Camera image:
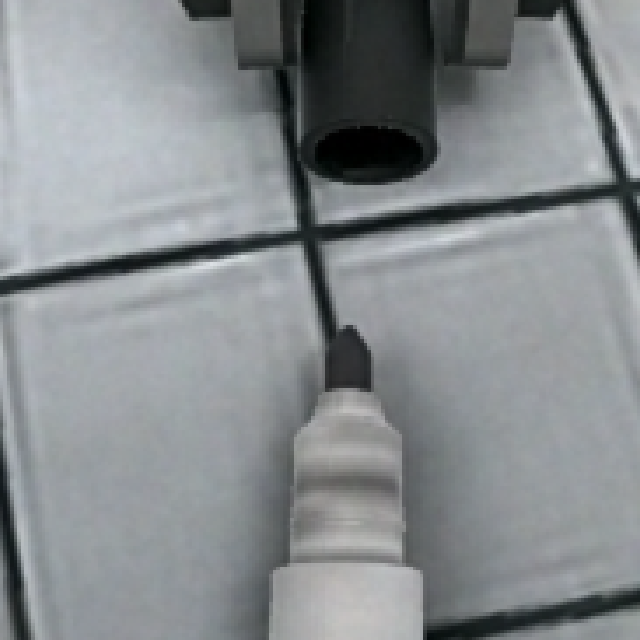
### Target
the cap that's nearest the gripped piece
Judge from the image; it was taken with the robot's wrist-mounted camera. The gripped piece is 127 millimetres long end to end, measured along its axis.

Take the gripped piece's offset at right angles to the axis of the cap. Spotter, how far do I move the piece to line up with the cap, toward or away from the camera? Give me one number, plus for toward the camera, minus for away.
+2.2 mm

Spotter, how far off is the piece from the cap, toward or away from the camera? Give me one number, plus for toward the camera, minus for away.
-2.2 mm

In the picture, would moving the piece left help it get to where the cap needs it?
No

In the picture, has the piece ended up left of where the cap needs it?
Yes
